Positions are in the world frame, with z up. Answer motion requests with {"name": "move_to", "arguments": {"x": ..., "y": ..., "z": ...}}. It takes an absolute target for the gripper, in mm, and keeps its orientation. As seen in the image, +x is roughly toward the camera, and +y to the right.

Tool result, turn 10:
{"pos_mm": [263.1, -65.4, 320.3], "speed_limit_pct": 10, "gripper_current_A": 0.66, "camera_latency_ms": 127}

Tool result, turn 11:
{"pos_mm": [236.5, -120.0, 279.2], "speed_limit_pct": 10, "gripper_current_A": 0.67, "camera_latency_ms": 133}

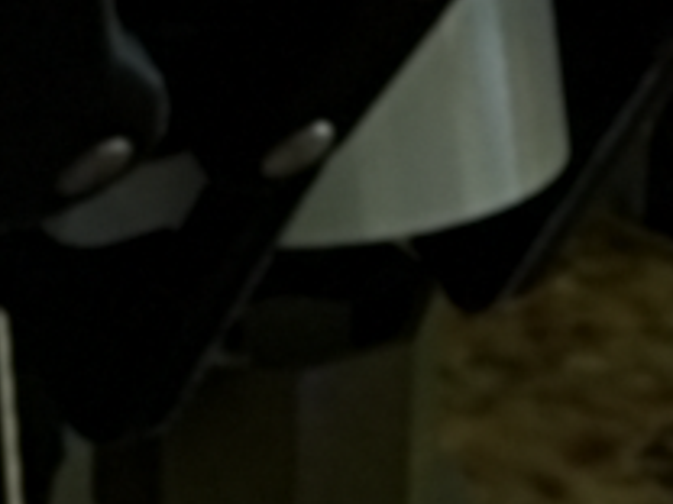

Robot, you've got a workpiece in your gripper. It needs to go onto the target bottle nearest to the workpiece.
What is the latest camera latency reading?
133 ms
